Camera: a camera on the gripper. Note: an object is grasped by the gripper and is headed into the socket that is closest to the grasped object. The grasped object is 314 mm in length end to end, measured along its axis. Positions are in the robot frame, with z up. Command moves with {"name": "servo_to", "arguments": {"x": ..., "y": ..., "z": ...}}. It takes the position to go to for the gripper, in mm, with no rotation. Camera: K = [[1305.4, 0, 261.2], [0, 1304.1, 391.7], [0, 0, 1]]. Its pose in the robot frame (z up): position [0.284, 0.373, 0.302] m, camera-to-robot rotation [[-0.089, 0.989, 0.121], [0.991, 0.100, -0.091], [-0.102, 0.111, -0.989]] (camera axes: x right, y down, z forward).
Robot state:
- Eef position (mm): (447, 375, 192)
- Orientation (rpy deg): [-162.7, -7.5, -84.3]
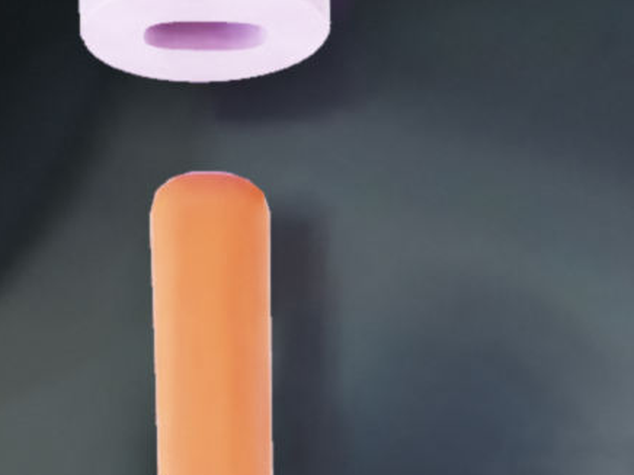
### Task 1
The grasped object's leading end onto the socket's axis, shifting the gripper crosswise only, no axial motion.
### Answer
{"name": "servo_to", "arguments": {"x": 447, "y": 375, "z": 192}}

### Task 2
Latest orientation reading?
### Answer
[-162.7, -7.5, -84.3]
